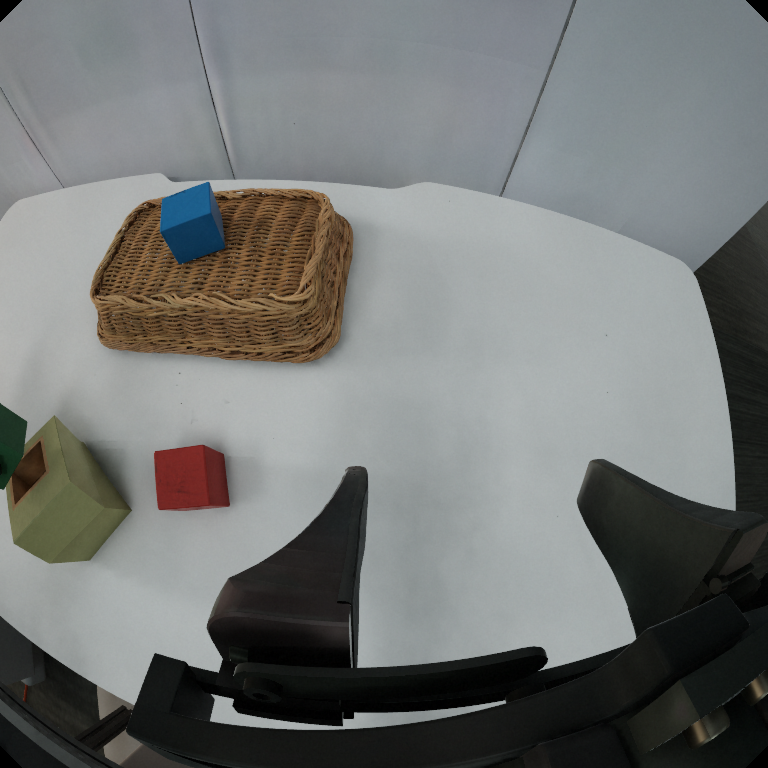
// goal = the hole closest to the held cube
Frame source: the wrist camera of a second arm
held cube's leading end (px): (15, 455)
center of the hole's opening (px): (27, 471)
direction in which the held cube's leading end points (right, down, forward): [0.32, 0.53, 0.79]
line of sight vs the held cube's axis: 77°
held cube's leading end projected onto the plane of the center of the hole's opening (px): (29, 468)
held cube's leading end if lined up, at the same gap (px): (12, 458)

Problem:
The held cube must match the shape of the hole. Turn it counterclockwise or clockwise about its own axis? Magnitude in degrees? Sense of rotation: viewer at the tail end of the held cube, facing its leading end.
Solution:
10° counterclockwise

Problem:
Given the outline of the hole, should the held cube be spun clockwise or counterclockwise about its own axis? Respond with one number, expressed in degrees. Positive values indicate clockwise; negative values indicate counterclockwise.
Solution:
-10

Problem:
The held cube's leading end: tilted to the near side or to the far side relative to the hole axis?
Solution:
near side

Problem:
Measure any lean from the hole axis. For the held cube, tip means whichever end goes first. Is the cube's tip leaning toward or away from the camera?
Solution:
It's leaning toward the camera.
